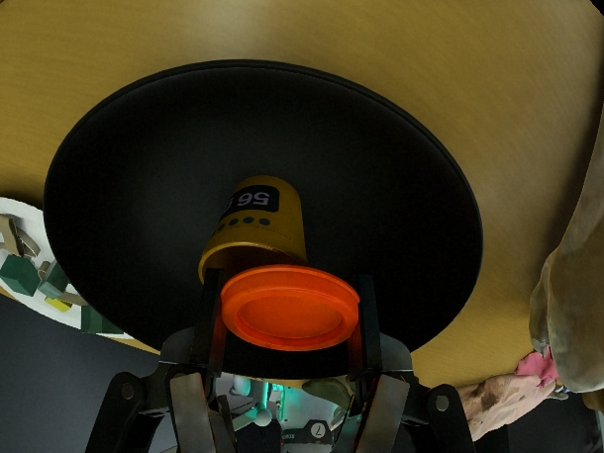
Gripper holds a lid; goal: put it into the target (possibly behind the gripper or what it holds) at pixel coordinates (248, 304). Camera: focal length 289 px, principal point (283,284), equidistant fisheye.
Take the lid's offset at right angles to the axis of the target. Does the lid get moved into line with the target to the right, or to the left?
left
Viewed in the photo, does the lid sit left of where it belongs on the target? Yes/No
No
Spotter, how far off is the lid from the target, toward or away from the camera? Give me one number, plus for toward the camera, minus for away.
+4.1 mm
